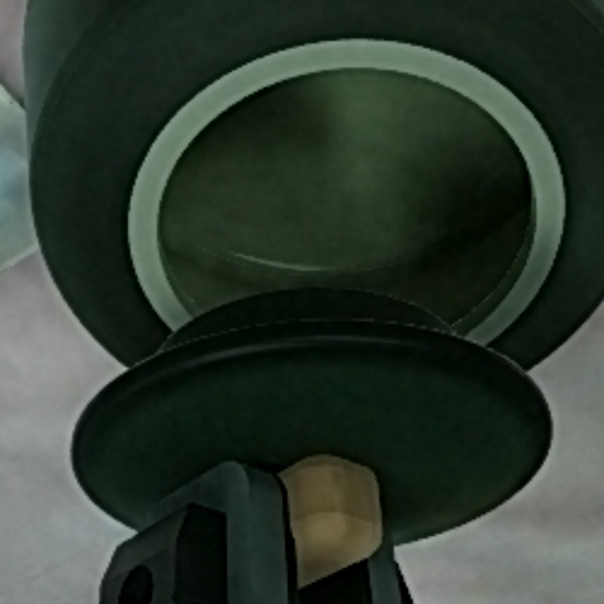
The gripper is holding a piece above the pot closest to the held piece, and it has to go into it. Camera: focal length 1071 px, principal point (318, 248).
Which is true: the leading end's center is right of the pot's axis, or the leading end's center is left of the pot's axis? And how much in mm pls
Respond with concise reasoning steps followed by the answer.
Leading end at (308, 377), pot at (348, 238)
Gap along the axis ≈ 11.0 mm
Pushed straight in, it lands at (304, 322)
Its miss has a component of 52.1 px left
Scale that way ≈ 7.28 px/mm
Offset = 52.1 / 7.28 = 7.2 mm
Answer: 7.2 mm left
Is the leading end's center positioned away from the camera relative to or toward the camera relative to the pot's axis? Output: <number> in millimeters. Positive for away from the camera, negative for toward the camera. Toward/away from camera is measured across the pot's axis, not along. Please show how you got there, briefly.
Leading end at (308, 377), pot at (348, 238)
Gap along the axis ≈ 11.0 mm
Pushed straight in, it lands at (304, 322)
Its miss has a component of 79.0 px away from the camera
Scale that way ≈ 5.63 px/mm
Offset = 79.0 / 5.63 = 14.0 mm
Answer: 14.0
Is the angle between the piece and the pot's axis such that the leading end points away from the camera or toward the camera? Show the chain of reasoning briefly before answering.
Leading end at (308, 377)
20 mm back along its center line: (317, 519)
If it were straight, that would be at (317, 495)
The difference has a component of 28.0 px away from the camera
At about 5.37 px/mm, that's 28.0 / 5.37 = 5.2 mm
Its back end leans asin(5.2 / 20) = 15° that way, so its leading end points toward the camera
Answer: toward
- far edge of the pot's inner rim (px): (359, 375)
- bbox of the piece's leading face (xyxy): [149, 286, 465, 449]
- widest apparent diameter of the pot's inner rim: 381 px
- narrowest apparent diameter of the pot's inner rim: 306 px
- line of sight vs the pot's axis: 37°
